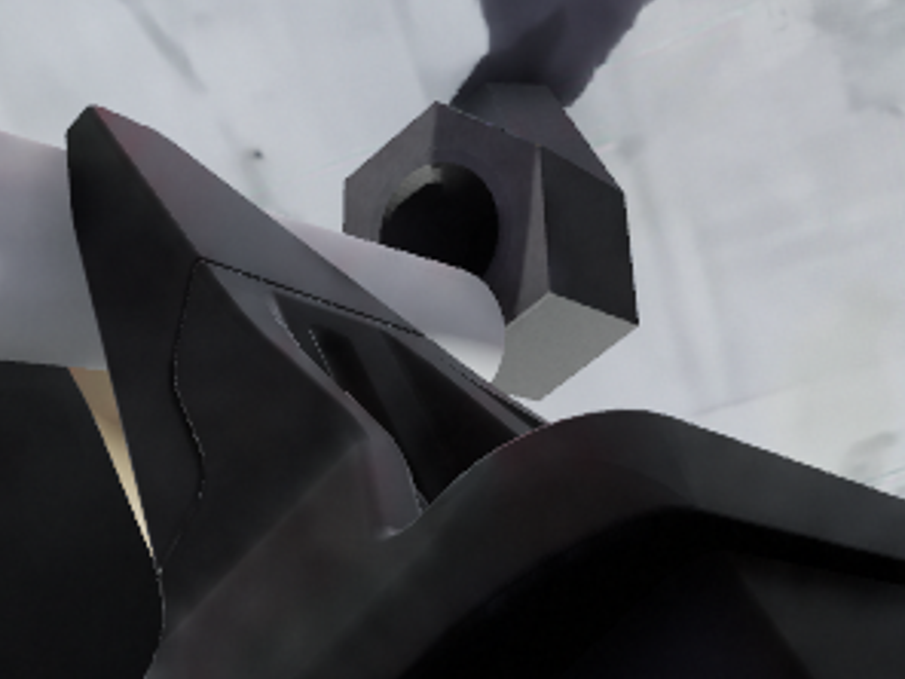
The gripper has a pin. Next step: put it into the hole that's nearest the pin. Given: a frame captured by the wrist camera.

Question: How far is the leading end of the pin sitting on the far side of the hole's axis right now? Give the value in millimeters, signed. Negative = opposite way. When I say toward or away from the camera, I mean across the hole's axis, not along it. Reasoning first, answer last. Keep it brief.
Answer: Leading end at (447, 334), hole at (437, 230)
Gap along the axis ≈ 3.2 mm
Pushed straight in, it lands at (457, 337)
Its miss has a component of 48.0 px nearer to the camera
Scale that way ≈ 5.35 px/mm
Offset = 48.0 / 5.35 = 9.0 mm
Answer: -9.0
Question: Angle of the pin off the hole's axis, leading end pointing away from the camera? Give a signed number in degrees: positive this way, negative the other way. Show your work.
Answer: If it were straight, the pin would be seen about 32° from end-on
It's seen about 29° from end-on
Its rear end leans 32 - 29 = 3° nearer to the camera, so its leading end points further from the camera
Answer: +3
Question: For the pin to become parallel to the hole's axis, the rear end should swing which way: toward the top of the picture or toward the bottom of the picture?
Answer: up
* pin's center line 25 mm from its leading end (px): (358, 316)
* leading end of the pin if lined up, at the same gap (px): (427, 226)
